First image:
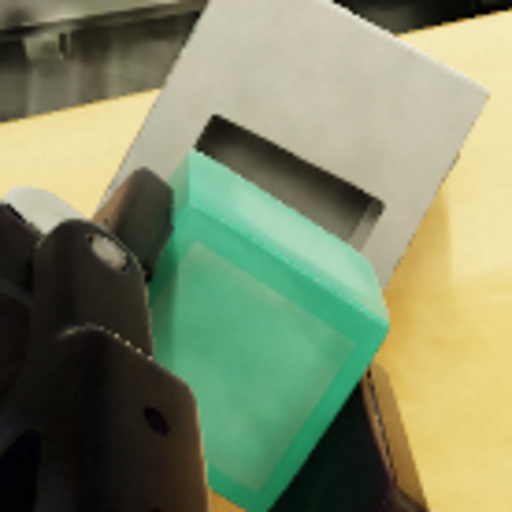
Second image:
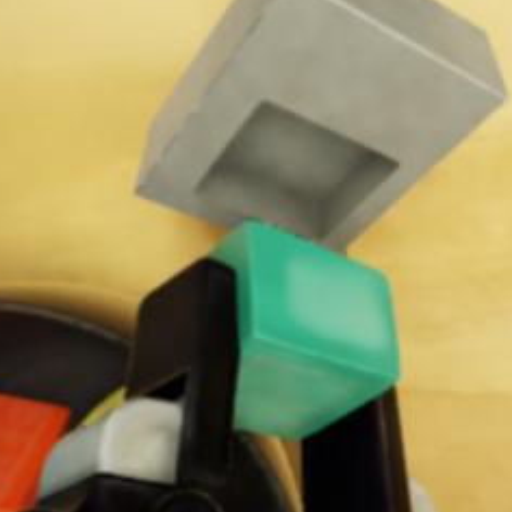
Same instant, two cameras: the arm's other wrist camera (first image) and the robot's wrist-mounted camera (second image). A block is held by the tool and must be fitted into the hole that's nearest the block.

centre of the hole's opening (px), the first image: (256, 238)
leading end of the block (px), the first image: (225, 286)
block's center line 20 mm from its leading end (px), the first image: (220, 343)
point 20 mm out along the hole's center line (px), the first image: (253, 272)
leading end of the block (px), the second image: (274, 283)
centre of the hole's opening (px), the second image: (294, 178)
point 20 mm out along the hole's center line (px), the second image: (293, 242)
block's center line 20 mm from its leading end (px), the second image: (273, 376)
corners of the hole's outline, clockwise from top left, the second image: (263, 97), (402, 163), (319, 243), (188, 192)
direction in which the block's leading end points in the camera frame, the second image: [-0.07, -0.71, 0.70]
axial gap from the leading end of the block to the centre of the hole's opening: 32.2 mm
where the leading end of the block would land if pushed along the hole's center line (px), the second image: (277, 172)
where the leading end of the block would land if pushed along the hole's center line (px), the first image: (235, 229)

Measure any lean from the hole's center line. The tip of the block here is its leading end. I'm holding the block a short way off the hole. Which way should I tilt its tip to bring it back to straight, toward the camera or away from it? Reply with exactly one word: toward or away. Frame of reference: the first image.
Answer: away

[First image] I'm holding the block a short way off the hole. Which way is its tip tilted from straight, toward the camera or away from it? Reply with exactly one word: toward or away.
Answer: toward

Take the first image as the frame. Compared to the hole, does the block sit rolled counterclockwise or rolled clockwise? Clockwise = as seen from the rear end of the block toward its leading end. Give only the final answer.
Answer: clockwise

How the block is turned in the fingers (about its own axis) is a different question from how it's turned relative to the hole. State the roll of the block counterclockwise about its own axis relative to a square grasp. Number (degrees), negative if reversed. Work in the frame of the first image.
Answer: 8

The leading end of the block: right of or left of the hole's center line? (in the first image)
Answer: left

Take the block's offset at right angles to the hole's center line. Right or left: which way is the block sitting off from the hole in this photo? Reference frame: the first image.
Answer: left
